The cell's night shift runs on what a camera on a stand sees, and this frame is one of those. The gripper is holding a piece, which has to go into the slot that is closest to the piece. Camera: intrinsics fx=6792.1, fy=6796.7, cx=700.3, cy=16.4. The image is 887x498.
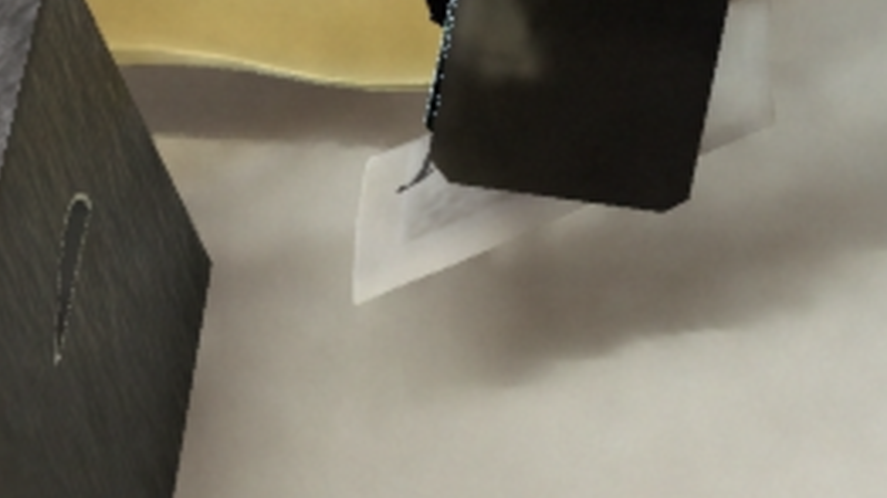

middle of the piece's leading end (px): (359, 225)
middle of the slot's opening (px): (66, 267)
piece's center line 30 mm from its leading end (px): (684, 83)
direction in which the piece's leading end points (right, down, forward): [-0.90, 0.39, 0.19]
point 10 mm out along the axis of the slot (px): (177, 227)
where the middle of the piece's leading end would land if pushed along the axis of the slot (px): (98, 319)
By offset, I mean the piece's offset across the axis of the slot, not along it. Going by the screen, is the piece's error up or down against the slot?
The error is down on the screen.
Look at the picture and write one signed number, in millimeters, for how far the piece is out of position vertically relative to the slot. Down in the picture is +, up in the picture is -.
+5.0 mm
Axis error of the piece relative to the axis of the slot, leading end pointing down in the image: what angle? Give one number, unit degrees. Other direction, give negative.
4
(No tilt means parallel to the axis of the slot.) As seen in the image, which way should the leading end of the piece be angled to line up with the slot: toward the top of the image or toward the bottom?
top
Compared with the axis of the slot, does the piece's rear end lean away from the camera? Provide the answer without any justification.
no
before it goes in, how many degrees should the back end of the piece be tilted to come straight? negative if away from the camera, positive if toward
-2°
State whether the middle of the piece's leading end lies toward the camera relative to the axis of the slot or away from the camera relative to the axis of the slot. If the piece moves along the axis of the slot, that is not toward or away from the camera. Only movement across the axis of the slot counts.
away
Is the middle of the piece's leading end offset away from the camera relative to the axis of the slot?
yes
